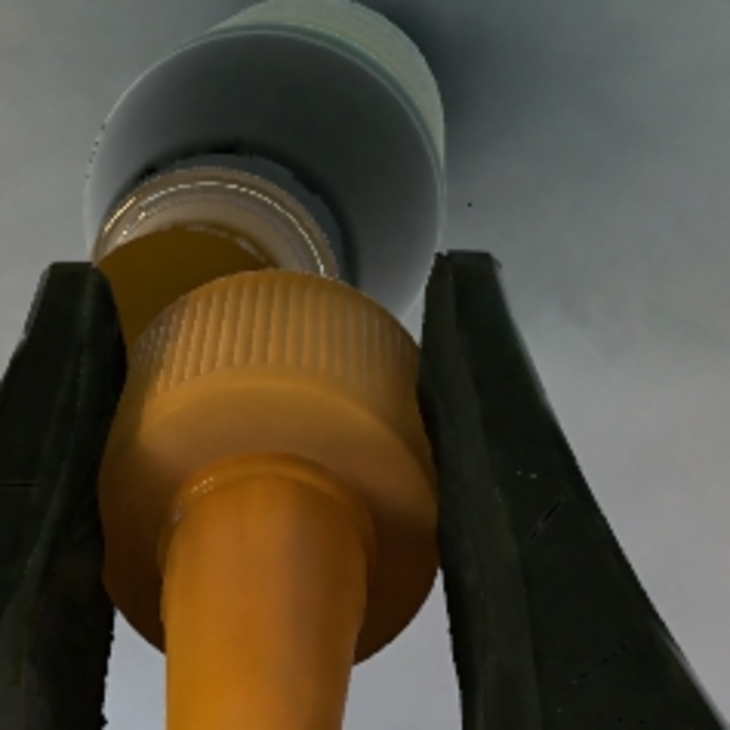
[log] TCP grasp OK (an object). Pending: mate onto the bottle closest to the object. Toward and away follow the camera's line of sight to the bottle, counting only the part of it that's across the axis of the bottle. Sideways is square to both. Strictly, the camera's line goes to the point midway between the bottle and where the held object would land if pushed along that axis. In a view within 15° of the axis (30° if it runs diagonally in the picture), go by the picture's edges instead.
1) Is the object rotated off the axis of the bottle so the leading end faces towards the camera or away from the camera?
towards

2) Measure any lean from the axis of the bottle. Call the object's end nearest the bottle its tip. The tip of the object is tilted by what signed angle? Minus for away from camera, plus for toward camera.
+8°

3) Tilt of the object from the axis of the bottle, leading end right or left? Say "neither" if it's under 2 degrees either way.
left

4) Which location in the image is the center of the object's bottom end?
(277, 413)

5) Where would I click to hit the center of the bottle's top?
(182, 344)

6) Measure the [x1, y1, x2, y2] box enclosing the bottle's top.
[67, 230, 298, 458]

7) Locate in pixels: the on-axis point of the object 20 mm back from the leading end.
(267, 545)

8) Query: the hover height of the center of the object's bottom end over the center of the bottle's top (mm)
14.4

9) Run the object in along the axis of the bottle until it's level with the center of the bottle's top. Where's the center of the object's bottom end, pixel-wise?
(293, 364)

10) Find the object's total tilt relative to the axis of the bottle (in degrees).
12
